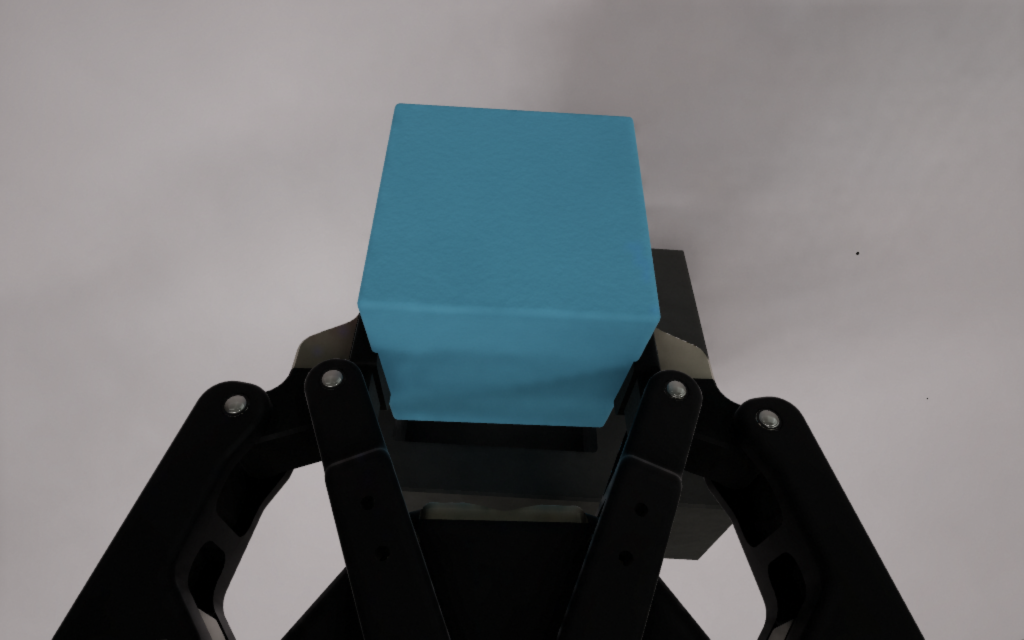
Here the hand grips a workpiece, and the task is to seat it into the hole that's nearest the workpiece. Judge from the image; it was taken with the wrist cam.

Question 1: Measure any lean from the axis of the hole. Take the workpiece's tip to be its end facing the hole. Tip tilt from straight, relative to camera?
9° away from the camera.

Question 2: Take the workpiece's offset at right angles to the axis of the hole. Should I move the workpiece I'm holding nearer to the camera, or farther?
I should move it farther.

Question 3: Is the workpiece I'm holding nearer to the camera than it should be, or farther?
It's nearer than it should be.

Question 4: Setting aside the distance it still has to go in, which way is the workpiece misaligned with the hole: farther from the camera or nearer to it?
Nearer
